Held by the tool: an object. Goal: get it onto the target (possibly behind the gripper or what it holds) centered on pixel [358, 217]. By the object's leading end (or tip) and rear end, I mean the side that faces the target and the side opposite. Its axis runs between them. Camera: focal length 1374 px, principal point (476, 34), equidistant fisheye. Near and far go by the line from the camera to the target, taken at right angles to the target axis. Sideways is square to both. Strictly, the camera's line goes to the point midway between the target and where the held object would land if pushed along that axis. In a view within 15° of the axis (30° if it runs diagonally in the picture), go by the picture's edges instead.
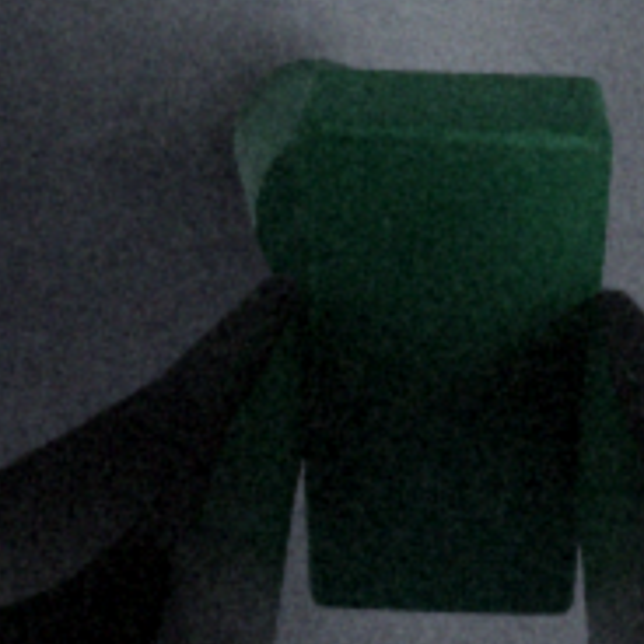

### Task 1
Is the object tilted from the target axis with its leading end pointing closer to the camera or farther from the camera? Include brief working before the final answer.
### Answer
Leading end at (449, 321)
10 mm back along its center line: (447, 370)
If it were straight, that would be at (469, 352)
The difference has a component of 5.8 px farther from the camera
At about 8.61 px/mm, that's 5.8 / 8.61 = 0.7 mm
Its rear end leans asin(0.7 / 10) = 4° that way, so its leading end points closer to the camera
Answer: closer
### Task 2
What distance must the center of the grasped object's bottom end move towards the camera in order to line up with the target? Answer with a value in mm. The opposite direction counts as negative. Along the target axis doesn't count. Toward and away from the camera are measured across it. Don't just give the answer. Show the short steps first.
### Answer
Leading end at (449, 321), target at (358, 217)
Gap along the axis ≈ 52.4 mm
Pushed straight on, it lands at (375, 205)
Its miss has a component of 1.4 px closer to the camera
Scale that way ≈ 6.46 px/mm
Offset = 1.4 / 6.46 = 0.2 mm
Answer: -0.2
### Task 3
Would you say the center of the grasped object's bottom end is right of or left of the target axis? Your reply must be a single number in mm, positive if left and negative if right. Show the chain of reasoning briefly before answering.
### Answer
Leading end at (449, 321), target at (358, 217)
Gap along the axis ≈ 52.4 mm
Pushed straight on, it lands at (375, 205)
Its miss has a component of 20.4 px right
Scale that way ≈ 6.74 px/mm
Offset = 20.4 / 6.74 = 3.0 mm
Answer: -3.0
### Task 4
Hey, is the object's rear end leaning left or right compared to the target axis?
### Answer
left
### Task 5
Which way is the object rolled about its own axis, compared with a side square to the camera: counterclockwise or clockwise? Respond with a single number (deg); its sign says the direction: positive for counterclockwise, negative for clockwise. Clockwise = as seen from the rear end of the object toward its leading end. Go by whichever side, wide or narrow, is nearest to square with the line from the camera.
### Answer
1
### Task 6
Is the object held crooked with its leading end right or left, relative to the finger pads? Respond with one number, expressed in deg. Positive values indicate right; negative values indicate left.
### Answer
0
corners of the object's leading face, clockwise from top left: (310, 62), (601, 71), (567, 531), (323, 523)
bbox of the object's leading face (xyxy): [310, 62, 601, 531]
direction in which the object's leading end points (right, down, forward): [0.01, -0.33, 0.94]
